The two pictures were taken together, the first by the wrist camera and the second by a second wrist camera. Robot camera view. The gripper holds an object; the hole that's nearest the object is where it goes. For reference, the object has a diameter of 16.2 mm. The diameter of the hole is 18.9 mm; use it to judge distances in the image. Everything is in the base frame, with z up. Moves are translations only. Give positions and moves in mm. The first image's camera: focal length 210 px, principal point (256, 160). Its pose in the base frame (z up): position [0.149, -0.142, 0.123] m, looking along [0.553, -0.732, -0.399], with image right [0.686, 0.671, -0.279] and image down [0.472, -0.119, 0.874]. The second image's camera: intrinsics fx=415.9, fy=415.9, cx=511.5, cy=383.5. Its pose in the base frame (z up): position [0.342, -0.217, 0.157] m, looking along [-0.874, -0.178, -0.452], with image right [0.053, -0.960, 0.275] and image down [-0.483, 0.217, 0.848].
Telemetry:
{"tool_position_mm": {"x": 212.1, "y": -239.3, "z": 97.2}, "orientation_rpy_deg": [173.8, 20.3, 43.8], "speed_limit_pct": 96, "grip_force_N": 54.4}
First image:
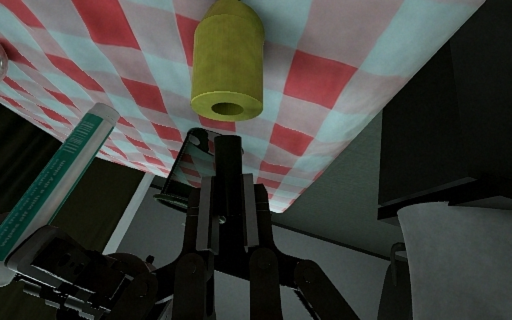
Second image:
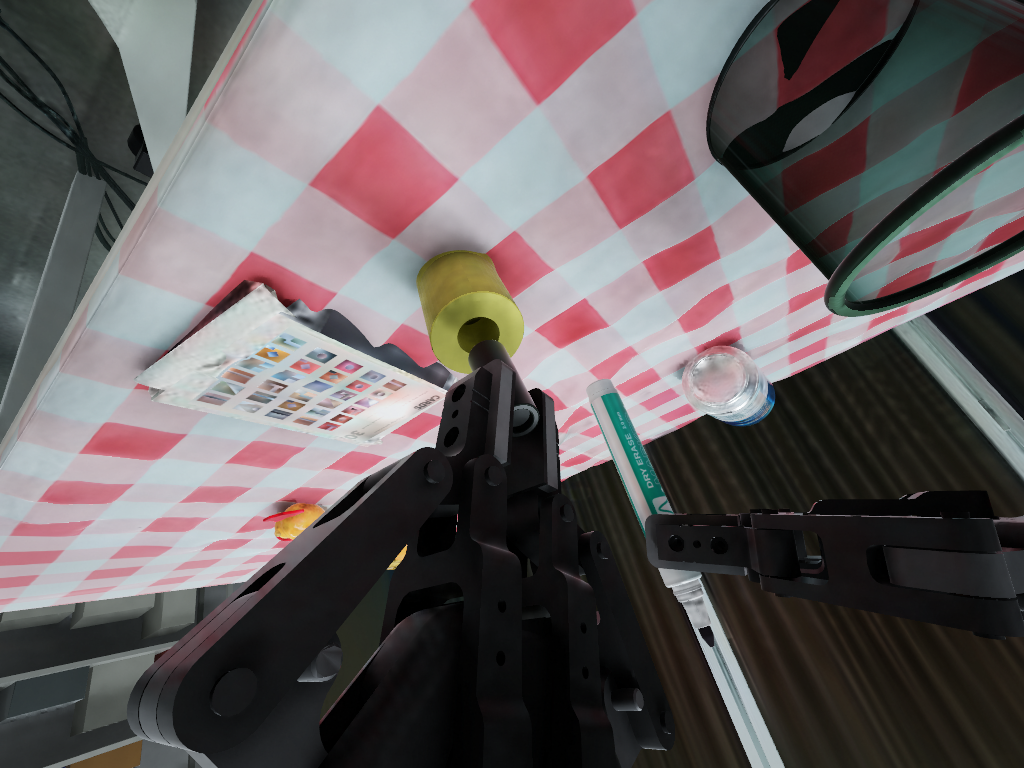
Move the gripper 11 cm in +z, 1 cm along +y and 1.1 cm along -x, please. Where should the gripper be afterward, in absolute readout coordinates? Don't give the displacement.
{"x": 201.1, "y": -229.3, "z": 207.2}
